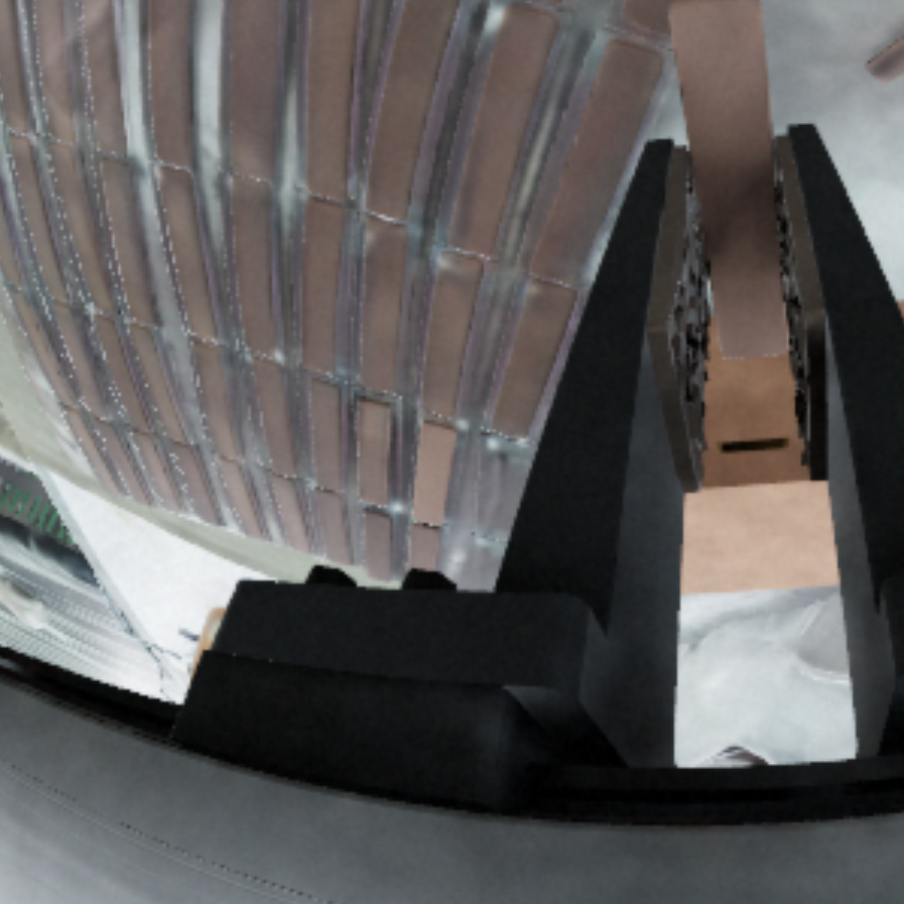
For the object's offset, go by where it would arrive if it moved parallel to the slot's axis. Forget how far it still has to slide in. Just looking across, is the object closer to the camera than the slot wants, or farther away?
closer
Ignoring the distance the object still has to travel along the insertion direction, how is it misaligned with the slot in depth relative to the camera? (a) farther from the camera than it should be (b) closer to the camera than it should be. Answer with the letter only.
b
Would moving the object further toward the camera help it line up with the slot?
No
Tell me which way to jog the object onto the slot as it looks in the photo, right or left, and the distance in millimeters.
Left, 2.3 millimeters
